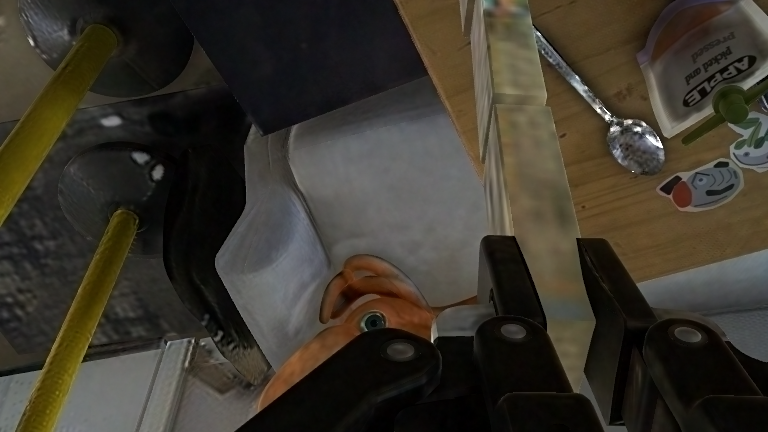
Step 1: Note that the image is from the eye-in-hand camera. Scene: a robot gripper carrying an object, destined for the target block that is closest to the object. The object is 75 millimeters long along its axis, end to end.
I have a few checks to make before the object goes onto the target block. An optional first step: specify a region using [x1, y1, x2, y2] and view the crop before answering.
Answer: [340, 20, 700, 380]
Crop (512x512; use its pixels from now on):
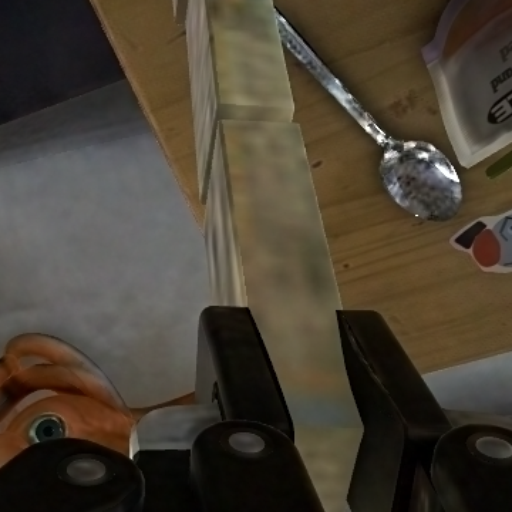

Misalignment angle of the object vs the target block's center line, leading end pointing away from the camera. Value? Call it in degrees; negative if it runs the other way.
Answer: +1

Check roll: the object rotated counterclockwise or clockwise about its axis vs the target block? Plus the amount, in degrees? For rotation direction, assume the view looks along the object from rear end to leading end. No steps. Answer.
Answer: 1 degree counterclockwise

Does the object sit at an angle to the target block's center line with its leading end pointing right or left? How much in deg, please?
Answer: 0 degrees

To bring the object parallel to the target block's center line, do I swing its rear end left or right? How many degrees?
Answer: 0 degrees

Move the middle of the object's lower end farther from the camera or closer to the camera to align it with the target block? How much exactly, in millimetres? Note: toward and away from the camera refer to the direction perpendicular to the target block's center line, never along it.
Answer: 1.7 mm farther

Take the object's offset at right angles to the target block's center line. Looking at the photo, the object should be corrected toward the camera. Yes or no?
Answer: No

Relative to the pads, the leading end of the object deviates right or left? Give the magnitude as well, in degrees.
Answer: 2 degrees right

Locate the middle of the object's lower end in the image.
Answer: x=249, y=175

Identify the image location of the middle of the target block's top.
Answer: x=245, y=158

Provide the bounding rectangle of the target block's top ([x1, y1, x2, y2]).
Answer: [199, 102, 296, 211]

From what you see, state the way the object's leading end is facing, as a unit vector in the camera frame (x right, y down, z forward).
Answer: [0.04, -0.64, 0.76]

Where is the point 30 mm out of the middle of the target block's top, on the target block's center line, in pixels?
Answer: x=260, y=257

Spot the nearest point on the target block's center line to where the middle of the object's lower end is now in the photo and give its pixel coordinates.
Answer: x=249, y=183

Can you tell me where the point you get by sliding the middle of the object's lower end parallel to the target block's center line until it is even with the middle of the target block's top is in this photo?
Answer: x=245, y=151
